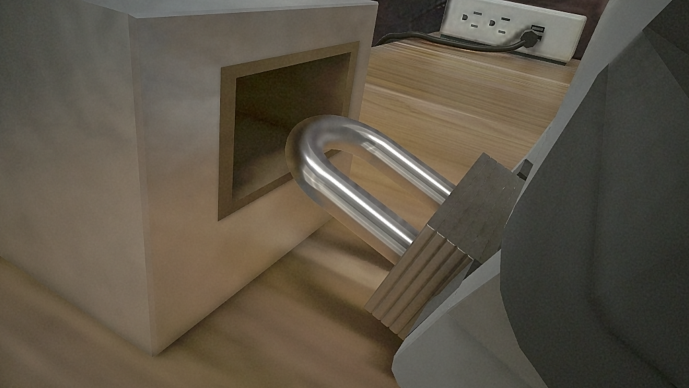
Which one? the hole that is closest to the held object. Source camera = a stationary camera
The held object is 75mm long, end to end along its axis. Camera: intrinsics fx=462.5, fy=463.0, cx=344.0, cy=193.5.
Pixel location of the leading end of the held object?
(300, 124)

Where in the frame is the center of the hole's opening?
(297, 119)

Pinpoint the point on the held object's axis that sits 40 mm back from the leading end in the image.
(443, 232)

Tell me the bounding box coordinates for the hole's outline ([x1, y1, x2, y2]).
[231, 51, 351, 203]

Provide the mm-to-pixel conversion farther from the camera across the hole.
2.2

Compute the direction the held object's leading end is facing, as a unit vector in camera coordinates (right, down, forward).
[-0.78, -0.60, 0.19]

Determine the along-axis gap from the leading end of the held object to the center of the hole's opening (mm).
1.8 mm

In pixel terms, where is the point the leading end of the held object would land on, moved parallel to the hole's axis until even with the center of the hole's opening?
(293, 122)

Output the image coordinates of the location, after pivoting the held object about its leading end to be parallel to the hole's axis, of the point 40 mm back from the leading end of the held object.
(468, 183)

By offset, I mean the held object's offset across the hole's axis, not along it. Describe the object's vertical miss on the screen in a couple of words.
Too far down

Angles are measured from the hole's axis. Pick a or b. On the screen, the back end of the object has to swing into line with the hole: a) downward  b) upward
b

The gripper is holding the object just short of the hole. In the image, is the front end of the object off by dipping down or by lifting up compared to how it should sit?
up

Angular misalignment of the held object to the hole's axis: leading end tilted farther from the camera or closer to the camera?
Closer

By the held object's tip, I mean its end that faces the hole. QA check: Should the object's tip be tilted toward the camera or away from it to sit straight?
The tip should be tilted 8° away from the camera.
